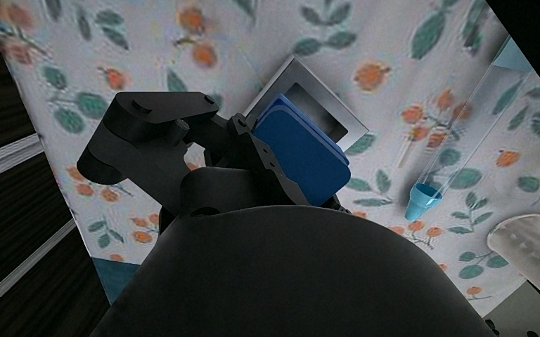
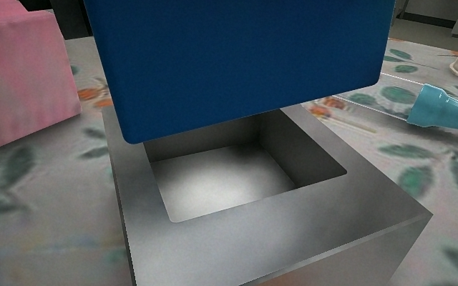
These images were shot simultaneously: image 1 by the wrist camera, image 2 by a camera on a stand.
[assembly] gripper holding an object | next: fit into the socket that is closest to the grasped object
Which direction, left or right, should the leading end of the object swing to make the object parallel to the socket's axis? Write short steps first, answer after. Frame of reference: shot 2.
Leading end at (219, 71)
10 mm back along its center line: (217, 37)
If it were straight, that would be at (220, 38)
The difference has a component of 3.6 px left
At about 3.48 px/mm, that's 3.6 / 3.48 = 1.0 mm
Its back end leans asin(1.0 / 10) = 6° that way, so its leading end points right
Final answer: Left
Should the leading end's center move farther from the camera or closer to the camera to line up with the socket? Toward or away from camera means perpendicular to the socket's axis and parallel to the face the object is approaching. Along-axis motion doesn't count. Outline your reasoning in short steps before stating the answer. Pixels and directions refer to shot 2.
Shot 2: leading end at (219, 71), socket at (230, 140)
Shot 1: leading end at (283, 150), socket at (297, 134)
Let g be the gap along the axis, d the offset away from shot 2's camera, and s the offset to the right in shot 2
s ≈ -5.3 mm
In shot 2 it looks 21.1 mm out along the axis: 0.81 g + 0.58 d + 0.02 s = 21.1
In shot 1 it looks -12.3 mm across the axis (right is positive): 0.96 d + 0.27 s = -12.3
Solving: g = 34.3 mm, d = -11.3 mm
Final answer: Farther
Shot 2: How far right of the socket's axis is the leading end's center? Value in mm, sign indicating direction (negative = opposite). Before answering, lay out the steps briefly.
Leading end at (219, 71), socket at (230, 140)
Gap along the axis ≈ 34.1 mm
Pushed straight in, it lands at (216, 157)
Its miss has a component of 13.6 px left
Scale that way ≈ 2.58 px/mm
Offset = 13.6 / 2.58 = 5.3 mm
Final answer: -5.3
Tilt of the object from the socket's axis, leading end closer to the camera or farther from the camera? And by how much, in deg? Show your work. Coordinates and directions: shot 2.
If it were straight, the object would be seen about 67° from end-on
It's seen about 70° from end-on
Its back end leans 70 - 67 = 3° farther from the camera, so its leading end points closer to the camera
Final answer: 3° closer
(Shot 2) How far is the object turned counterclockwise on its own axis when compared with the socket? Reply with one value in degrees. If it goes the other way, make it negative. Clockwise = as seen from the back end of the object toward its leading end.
0
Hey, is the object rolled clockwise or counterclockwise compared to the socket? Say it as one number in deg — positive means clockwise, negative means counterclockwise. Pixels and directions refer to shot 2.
0
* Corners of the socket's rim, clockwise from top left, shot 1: (295, 81), (349, 131), (298, 176), (247, 136)
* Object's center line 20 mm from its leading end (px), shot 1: (283, 160)
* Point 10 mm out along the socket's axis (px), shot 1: (297, 138)
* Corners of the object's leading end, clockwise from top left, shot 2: (103, 60), (263, 34), (380, 86), (125, 150)
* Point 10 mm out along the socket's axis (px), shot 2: (232, 119)
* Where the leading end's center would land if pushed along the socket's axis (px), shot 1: (283, 134)
